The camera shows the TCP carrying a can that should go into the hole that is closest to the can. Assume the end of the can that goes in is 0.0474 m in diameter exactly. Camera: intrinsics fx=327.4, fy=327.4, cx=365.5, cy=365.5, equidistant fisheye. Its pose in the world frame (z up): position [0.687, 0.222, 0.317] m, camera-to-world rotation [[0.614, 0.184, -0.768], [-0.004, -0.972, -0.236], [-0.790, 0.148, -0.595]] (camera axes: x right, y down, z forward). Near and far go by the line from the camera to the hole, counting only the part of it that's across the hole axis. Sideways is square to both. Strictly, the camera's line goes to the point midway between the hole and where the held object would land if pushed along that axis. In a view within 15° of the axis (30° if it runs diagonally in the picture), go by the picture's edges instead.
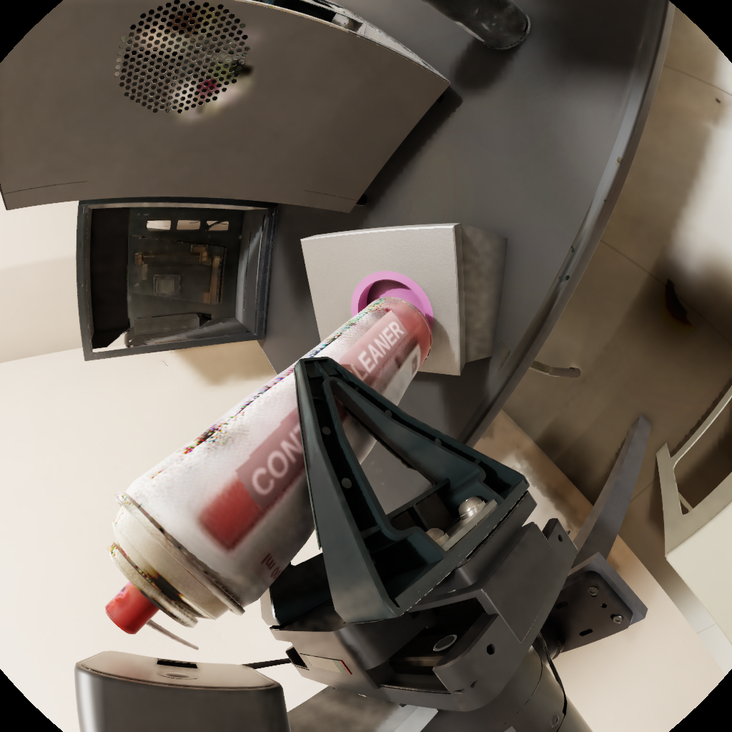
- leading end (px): [395, 334]
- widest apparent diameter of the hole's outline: 74 px
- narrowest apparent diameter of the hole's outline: 62 px
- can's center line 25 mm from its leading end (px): [378, 352]
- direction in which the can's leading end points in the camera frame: [0.44, -0.47, 0.76]
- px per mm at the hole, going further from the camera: 1.3
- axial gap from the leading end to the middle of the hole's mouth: 19.8 mm
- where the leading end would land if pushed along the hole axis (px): [406, 322]
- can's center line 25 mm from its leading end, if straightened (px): [378, 352]
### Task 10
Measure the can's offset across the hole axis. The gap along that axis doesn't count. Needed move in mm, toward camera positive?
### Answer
-5.4 mm
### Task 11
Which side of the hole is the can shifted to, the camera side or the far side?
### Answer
The camera side, 5.4 mm.
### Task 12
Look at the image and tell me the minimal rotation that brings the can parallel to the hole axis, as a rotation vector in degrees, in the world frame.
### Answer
[0, 0, 0]
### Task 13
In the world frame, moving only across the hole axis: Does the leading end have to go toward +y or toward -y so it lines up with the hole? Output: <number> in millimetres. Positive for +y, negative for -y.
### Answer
3.9
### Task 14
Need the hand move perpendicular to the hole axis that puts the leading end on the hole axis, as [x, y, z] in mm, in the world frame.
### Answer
[-9.7, 3.9, 5.7]
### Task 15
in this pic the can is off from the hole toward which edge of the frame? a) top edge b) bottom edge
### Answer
b
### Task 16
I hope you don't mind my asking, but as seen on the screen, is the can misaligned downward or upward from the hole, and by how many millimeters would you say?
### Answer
Downward, 10.6 mm
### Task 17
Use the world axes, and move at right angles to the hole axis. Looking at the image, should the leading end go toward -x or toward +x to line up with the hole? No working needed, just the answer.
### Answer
-x
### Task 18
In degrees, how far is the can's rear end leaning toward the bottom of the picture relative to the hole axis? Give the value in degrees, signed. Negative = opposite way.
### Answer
0
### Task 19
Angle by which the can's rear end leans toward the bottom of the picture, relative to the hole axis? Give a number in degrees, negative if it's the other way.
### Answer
0
